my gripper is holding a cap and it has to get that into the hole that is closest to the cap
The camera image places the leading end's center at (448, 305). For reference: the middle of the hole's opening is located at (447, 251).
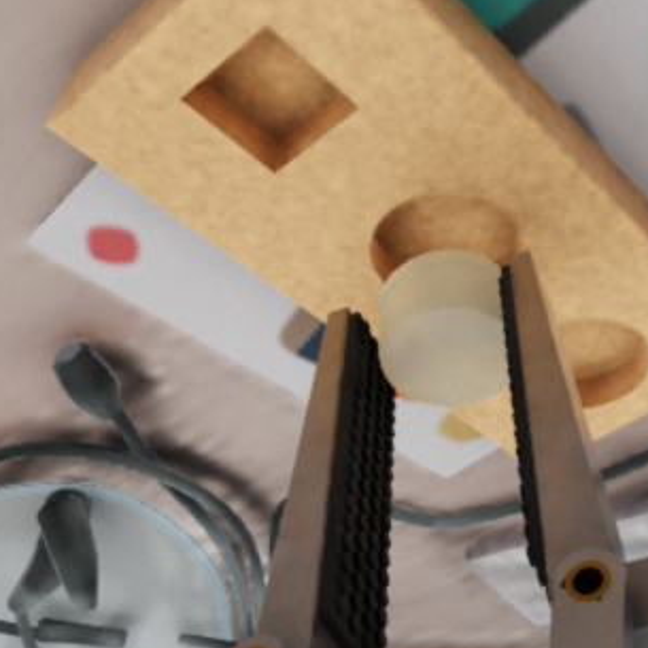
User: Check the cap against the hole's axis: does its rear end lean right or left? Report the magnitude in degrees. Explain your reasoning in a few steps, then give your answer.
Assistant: Leading end at (448, 305)
10 mm back along its center line: (450, 336)
If it were straight, that would be at (449, 340)
The difference has a component of 0.6 px right
At about 4.86 px/mm, that's 0.6 / 4.86 = 0.1 mm
Its rear end leans asin(0.1 / 10) = 1° that way, so its leading end points left
Answer: Right, 1°
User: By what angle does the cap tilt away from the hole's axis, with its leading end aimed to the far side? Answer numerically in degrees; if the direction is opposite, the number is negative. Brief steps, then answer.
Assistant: If it were straight, the cap would be seen about 46° from end-on
It's seen about 39° from end-on
Its rear end leans 46 - 39 = 7° to the near side, so its leading end points to the far side
Answer: +7
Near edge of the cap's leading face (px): (446, 248)
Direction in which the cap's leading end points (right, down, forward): [-0.05, -0.60, 0.80]
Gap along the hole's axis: 16.9 mm
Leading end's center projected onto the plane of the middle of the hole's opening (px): (446, 251)
